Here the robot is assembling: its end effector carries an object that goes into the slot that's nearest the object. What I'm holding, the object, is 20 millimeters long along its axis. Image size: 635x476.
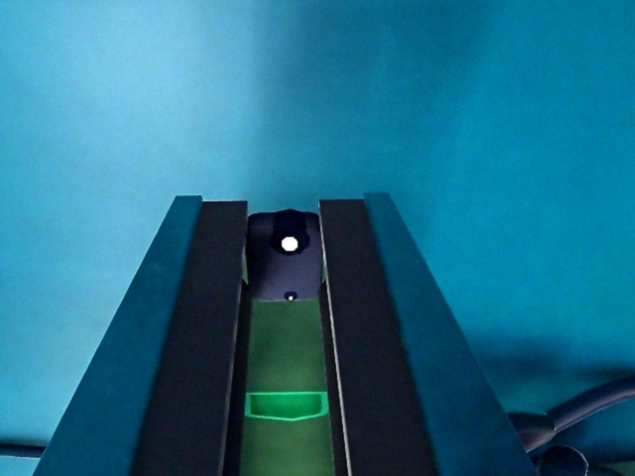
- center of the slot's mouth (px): (285, 406)
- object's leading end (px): (285, 295)
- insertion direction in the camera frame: [-0.03, 0.83, 0.56]
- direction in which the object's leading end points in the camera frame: [-0.02, 0.71, 0.70]
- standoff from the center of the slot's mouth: 29.5 mm
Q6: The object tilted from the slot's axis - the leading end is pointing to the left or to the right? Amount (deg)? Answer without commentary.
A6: 1 deg right
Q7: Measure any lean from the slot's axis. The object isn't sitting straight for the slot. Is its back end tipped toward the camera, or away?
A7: Toward
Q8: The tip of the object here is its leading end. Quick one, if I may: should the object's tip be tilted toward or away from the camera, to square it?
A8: Toward
